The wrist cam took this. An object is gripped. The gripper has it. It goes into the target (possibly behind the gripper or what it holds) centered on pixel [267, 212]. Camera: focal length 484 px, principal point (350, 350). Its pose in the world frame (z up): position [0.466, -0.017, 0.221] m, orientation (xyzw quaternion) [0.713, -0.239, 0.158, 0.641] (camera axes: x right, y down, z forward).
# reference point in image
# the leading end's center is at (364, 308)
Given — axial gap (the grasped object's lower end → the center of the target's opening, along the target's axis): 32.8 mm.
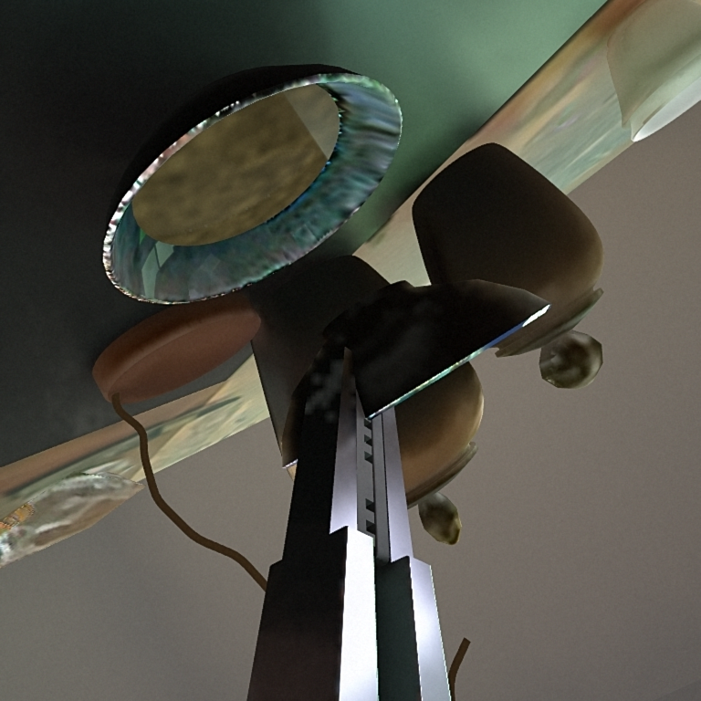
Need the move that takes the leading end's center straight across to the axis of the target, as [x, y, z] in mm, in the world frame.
[-7.6, 17.3, 0.0]

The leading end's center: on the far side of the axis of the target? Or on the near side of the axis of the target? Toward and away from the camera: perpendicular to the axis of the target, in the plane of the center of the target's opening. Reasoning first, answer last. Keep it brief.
Leading end at (364, 308), target at (267, 212)
Gap along the axis ≈ 32.8 mm
Pushed straight in, it lands at (306, 218)
Its miss has a component of 25.9 px to the far side
Scale that way ≈ 1.53 px/mm
Offset = 25.9 / 1.53 = 16.9 mm
Answer: Far side

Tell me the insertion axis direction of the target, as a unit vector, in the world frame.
[0.00, 0.00, -1.00]

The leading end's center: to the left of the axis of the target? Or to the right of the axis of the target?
Right

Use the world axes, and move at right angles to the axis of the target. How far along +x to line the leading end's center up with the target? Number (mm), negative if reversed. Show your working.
Move right ≈ -8.3 mm, along [1.00, -0.04, 0.00]
Move to the far side ≈ -17.0 mm, along [-0.04, -1.00, 0.00]
x: -8.3 × 1.0 + -17.0 × -0.04 = -7.6 mm
Answer: -7.6

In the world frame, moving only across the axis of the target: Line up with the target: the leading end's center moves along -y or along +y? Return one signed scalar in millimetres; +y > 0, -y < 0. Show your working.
Move right ≈ -8.3 mm, along [1.00, -0.04, 0.00]
Move to the far side ≈ -17.0 mm, along [-0.04, -1.00, 0.00]
y: -8.3 × -0.04 + -17.0 × -1.0 = 17.3 mm
Answer: 17.3

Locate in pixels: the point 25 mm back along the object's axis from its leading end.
(410, 382)

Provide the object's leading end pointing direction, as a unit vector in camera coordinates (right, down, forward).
[-0.52, -0.85, 0.12]

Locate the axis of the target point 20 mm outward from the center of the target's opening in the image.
(306, 274)
